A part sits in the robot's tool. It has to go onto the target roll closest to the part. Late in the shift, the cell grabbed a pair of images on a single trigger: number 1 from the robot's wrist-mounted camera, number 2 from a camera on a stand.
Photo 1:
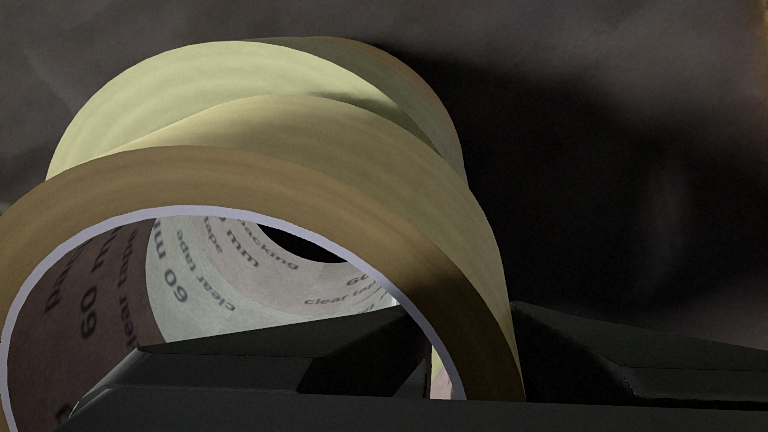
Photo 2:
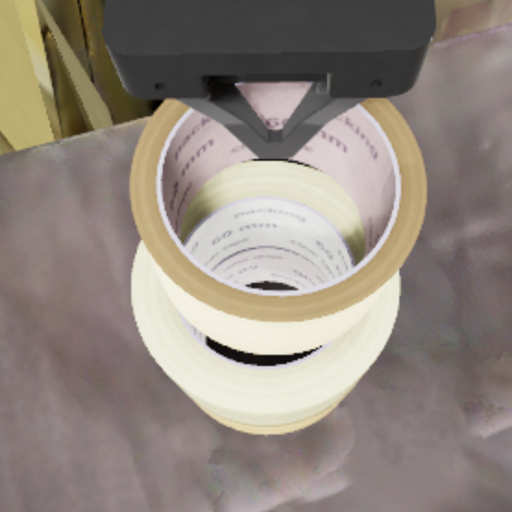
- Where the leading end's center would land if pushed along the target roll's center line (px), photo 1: (306, 285)
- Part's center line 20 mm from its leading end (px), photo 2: (275, 217)
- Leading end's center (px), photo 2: (272, 240)
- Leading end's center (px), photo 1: (299, 298)
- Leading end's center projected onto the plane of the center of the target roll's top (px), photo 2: (272, 248)
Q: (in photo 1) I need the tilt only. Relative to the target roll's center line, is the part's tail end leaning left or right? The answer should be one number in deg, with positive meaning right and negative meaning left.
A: 0
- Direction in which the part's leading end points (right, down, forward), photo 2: [-0.01, 0.23, 0.97]
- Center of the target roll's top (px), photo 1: (251, 274)
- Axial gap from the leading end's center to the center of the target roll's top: 7.7 mm
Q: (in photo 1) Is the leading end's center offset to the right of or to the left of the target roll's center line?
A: Right
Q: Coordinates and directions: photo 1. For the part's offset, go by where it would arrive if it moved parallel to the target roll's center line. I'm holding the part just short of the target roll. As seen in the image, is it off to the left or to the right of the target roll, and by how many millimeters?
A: To the right, 14.1 mm
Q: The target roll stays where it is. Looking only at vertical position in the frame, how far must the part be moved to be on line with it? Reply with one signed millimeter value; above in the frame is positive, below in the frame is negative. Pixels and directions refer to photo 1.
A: +2.4 mm
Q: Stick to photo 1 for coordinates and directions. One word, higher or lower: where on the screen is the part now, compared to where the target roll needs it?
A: lower
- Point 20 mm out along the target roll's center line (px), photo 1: (221, 310)
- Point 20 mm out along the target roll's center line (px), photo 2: (264, 260)
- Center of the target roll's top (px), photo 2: (264, 279)
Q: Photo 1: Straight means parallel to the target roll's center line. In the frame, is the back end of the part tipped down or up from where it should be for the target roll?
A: down
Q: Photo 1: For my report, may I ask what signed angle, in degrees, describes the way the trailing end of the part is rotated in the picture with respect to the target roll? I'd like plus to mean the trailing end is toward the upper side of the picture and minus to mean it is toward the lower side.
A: -2°
